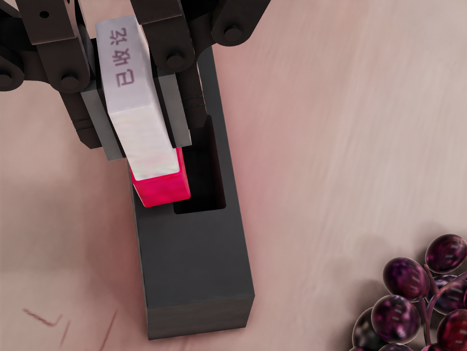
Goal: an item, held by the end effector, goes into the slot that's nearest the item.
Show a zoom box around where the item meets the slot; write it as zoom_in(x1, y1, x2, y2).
zoom_in(30, 40, 260, 270)
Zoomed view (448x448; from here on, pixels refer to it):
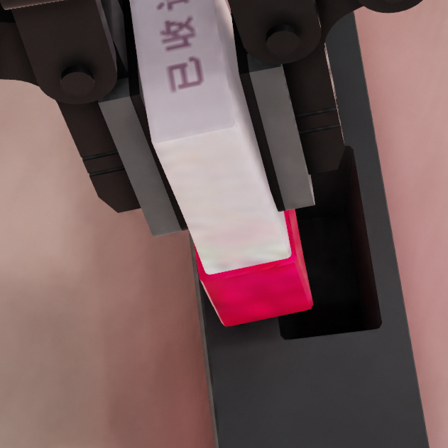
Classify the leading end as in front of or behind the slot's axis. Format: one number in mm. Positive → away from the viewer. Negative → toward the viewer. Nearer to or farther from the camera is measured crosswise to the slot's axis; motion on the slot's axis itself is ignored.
-2.5
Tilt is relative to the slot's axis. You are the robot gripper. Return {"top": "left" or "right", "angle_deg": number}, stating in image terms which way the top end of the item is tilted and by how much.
{"top": "left", "angle_deg": 10}
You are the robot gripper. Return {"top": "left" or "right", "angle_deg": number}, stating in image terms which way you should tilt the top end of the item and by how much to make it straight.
{"top": "right", "angle_deg": 10}
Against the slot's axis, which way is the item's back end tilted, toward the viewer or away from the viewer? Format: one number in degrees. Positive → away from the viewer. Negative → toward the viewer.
-1
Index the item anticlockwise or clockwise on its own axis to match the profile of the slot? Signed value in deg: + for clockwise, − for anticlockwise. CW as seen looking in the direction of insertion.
+1
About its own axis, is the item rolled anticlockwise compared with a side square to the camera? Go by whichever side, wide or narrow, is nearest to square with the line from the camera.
no
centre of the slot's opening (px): (317, 239)
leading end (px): (253, 228)
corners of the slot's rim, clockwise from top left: (254, 155), (352, 145), (383, 328), (280, 340)
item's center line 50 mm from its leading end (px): (200, 94)
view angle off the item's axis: 28 degrees
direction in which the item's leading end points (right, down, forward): [0.10, 0.42, 0.90]
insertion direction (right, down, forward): [-0.07, 0.43, 0.90]
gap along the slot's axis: 8.8 mm
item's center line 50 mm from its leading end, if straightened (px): (252, 90)
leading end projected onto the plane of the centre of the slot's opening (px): (253, 249)
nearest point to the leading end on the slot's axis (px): (319, 219)
